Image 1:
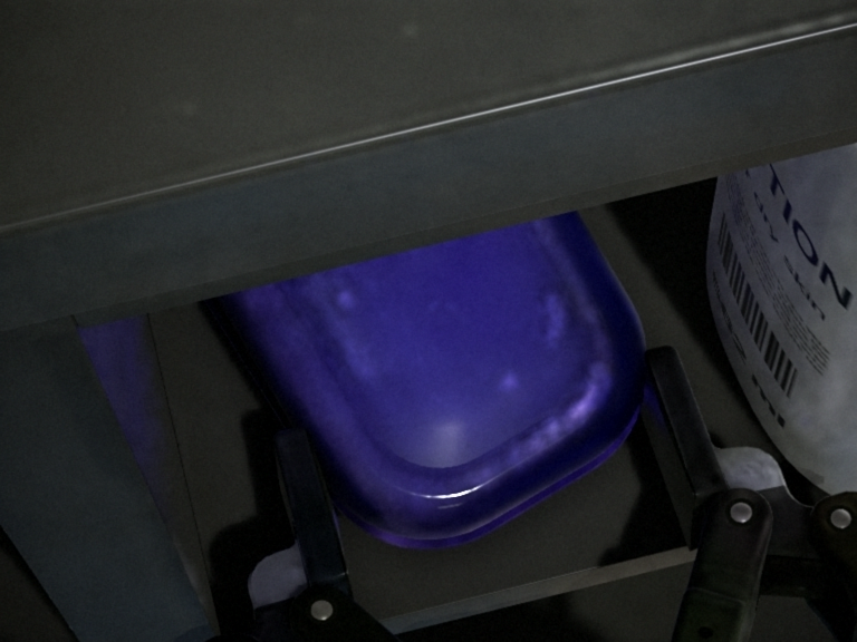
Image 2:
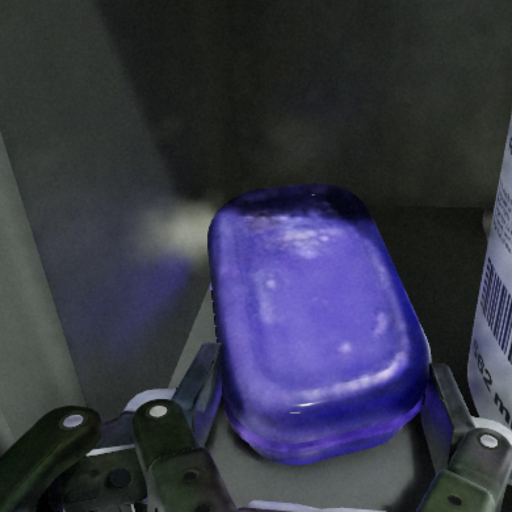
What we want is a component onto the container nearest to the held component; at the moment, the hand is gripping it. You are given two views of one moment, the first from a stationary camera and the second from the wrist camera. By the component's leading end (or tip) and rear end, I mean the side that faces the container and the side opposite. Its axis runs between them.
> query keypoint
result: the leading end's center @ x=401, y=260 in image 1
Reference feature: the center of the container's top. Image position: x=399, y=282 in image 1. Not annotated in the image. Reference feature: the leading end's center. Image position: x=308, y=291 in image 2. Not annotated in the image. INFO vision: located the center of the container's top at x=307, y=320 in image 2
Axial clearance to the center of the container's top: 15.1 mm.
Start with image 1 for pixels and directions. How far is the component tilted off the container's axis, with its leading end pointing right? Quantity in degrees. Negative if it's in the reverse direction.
-6

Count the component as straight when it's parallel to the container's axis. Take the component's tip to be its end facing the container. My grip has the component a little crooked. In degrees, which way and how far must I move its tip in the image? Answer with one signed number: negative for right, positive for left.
-6°

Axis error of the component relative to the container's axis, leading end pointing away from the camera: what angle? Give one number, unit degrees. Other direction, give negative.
+14
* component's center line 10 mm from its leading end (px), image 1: x=406, y=256
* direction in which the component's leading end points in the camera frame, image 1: [-0.11, 0.06, 0.99]
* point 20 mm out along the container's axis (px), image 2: x=307, y=280
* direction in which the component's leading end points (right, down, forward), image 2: [-0.07, 0.73, 0.68]
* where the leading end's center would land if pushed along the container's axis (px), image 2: x=309, y=321
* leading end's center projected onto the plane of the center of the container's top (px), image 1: x=403, y=283
